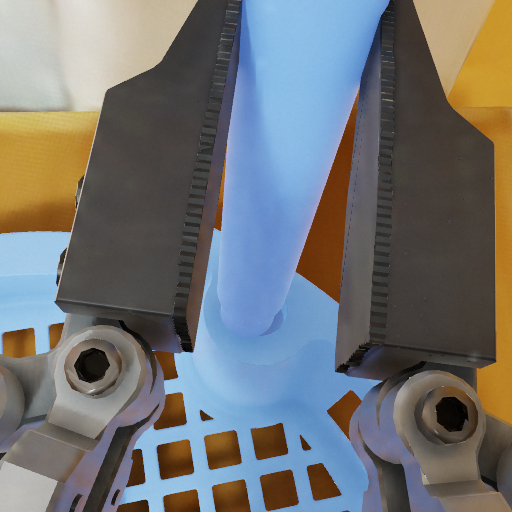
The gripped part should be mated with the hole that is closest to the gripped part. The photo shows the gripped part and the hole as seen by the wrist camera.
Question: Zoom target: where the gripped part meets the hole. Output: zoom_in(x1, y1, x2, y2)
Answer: zoom_in(160, 230, 320, 390)
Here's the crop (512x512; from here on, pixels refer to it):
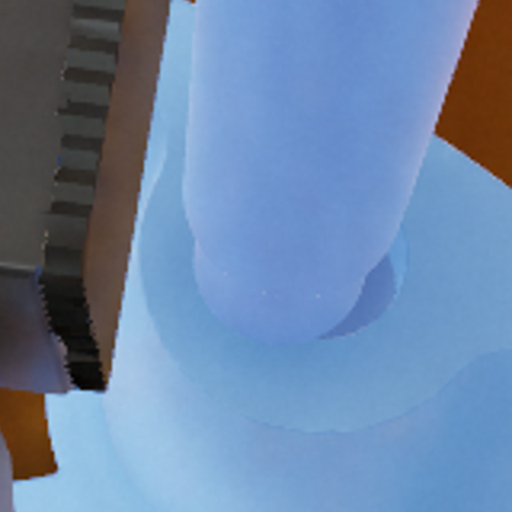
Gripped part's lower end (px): [278, 266]
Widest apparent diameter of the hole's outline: 175 px
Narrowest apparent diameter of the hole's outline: 166 px
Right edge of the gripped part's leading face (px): [363, 282]
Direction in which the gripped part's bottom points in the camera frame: [-0.08, 0.43, 0.90]
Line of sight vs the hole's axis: 18°
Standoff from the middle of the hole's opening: 3.6 mm
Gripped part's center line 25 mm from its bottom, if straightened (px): [291, 187]
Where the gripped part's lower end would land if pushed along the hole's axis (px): [277, 275]
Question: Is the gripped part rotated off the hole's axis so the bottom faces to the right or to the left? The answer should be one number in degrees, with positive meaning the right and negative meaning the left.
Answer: -1
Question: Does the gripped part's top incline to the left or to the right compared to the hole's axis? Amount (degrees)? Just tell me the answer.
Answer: 1° right
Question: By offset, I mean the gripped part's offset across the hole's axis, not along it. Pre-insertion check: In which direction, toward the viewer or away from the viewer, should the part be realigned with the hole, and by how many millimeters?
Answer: Away from the viewer, 3.5 mm
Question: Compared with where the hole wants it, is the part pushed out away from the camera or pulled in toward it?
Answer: Pulled in
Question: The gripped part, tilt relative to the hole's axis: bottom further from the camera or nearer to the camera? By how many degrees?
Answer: 3° nearer
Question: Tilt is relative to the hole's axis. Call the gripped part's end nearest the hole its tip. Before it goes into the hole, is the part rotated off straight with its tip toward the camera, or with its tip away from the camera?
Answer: It's rotated with its tip toward the camera.
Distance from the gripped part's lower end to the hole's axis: 5.4 mm
